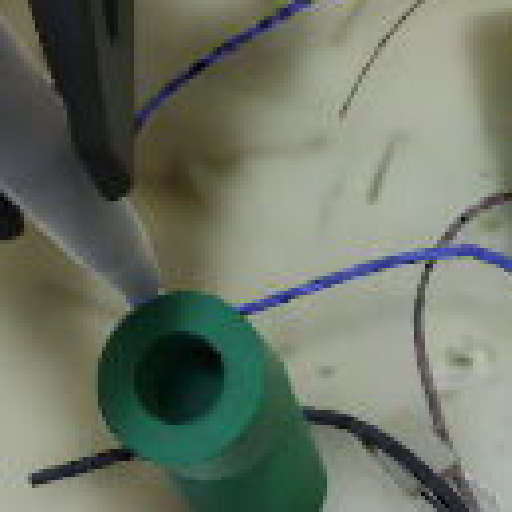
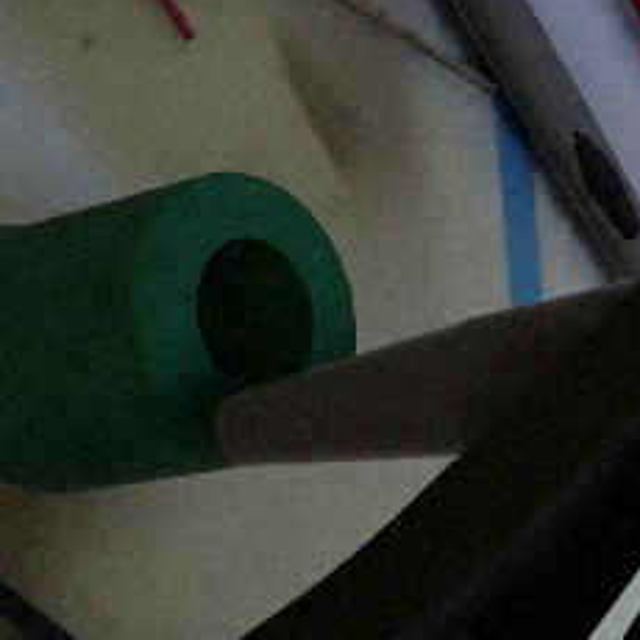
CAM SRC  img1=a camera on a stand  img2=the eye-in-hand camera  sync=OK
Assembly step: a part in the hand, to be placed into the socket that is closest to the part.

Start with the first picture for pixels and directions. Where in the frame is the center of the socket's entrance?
(178, 378)
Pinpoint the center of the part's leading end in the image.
(143, 283)
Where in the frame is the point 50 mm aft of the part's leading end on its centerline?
(50, 170)
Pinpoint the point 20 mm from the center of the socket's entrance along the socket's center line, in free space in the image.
(147, 357)
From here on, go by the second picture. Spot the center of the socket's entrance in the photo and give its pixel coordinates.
(258, 314)
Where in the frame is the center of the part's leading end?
(241, 430)
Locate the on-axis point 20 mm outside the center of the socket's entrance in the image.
(439, 274)
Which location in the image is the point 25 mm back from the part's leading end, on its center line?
(490, 385)
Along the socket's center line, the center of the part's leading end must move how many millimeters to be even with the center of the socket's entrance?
6.0 mm
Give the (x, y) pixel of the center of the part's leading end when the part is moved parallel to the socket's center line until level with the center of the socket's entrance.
(186, 439)
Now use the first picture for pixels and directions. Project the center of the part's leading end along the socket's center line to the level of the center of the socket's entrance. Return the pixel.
(152, 291)
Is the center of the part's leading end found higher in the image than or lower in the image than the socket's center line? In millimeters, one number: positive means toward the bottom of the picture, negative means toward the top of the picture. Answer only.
-13.4
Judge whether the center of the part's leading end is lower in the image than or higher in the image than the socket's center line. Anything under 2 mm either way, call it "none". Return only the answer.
higher
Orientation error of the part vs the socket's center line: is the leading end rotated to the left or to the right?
left
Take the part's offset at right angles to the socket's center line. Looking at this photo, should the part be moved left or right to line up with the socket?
It should be moved right.
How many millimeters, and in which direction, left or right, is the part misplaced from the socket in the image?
4.2 mm, left
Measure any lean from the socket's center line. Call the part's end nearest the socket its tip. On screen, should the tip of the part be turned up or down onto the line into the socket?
up
